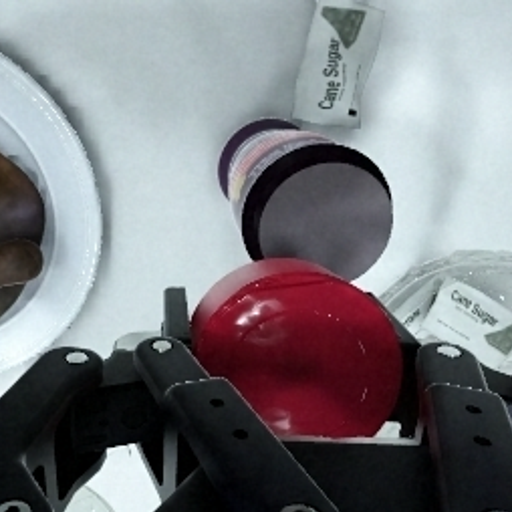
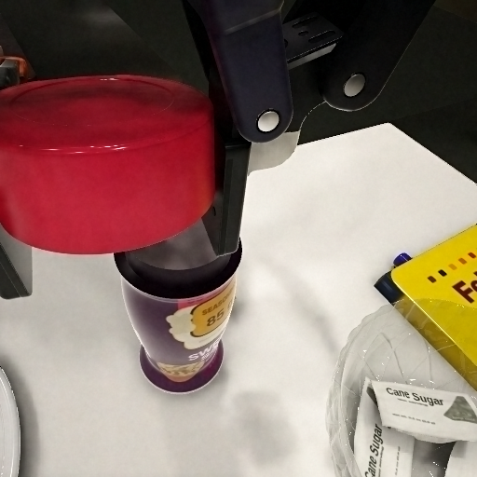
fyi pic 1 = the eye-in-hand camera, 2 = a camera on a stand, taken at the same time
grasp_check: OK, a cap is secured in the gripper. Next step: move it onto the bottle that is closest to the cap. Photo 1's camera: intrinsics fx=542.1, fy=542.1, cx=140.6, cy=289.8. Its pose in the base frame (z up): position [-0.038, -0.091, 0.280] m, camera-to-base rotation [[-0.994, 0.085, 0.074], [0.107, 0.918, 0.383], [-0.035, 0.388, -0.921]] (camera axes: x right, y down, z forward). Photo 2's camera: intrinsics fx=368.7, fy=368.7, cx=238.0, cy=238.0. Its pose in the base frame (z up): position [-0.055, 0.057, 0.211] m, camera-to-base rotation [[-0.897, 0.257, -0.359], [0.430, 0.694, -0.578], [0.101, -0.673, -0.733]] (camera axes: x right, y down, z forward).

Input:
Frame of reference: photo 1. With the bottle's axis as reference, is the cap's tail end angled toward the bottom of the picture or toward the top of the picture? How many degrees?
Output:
Up, 11°

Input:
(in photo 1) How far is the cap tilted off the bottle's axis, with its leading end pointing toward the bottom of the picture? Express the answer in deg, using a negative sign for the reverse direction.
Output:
11

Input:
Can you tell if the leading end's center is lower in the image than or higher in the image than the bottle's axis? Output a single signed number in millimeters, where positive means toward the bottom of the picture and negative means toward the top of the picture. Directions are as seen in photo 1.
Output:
22.2

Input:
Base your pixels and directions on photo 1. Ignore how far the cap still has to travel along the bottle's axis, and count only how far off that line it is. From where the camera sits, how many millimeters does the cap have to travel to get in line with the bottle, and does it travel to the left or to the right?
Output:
20.7 mm, to the right

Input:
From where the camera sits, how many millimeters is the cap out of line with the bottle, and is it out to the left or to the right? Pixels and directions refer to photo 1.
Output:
20.7 mm, to the left
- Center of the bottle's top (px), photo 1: (325, 229)
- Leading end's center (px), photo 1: (276, 348)
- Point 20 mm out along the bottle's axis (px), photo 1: (344, 249)
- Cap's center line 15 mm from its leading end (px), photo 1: (290, 367)
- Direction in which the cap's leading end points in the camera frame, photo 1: [0.03, -0.20, 0.98]
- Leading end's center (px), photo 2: (113, 191)
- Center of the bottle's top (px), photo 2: (178, 225)
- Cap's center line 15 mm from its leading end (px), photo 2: (102, 132)
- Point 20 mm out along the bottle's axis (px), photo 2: (177, 183)
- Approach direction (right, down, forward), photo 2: [-0.10, 0.67, 0.73]
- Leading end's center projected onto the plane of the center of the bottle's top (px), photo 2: (131, 284)
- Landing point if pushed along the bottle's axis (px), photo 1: (254, 292)

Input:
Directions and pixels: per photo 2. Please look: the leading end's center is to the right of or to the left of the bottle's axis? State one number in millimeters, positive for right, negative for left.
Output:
-17.9
